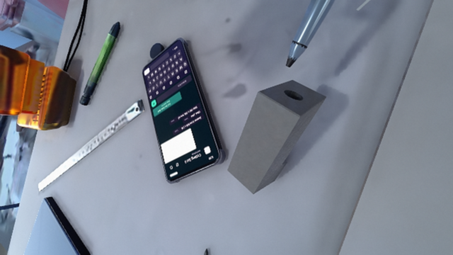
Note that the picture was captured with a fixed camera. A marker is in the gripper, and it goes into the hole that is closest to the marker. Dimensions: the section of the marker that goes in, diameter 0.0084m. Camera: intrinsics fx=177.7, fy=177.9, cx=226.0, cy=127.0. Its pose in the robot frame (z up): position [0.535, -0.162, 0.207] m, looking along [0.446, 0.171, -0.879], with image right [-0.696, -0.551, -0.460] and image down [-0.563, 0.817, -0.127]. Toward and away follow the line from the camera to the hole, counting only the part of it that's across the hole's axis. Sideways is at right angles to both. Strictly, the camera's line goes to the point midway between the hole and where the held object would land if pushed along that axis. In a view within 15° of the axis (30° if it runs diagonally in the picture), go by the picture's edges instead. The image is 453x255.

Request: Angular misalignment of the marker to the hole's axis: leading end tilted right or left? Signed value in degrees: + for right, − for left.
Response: -3
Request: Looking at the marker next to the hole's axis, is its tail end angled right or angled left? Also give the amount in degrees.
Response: 3° right
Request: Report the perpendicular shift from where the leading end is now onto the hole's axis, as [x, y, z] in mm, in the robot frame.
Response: [-8.5, -0.4, -0.7]
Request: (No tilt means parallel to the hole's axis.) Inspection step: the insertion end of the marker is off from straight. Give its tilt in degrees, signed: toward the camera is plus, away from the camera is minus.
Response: 11°
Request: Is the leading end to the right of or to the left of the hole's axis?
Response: Left
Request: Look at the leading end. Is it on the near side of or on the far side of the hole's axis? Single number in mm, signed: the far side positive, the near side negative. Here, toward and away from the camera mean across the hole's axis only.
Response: 2
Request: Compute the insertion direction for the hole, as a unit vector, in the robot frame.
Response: [0.00, 0.86, -0.51]
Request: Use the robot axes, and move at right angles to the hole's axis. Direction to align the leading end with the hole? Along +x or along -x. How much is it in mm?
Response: 9 mm -x
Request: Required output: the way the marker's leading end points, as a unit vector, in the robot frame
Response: [-0.01, 0.94, -0.33]
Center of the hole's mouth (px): [293, 95]
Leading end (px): [287, 66]
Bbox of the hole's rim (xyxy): [284, 90, 303, 100]
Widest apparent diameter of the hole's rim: 21 px
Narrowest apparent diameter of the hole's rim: 7 px
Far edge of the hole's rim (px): [294, 91]
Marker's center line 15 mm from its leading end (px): [305, 32]
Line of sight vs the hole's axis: 70°
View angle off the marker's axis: 88°
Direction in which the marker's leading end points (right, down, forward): [-0.36, 0.82, 0.45]
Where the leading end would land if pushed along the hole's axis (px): [278, 87]
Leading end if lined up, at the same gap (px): [304, 74]
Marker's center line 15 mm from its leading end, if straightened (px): [303, 31]
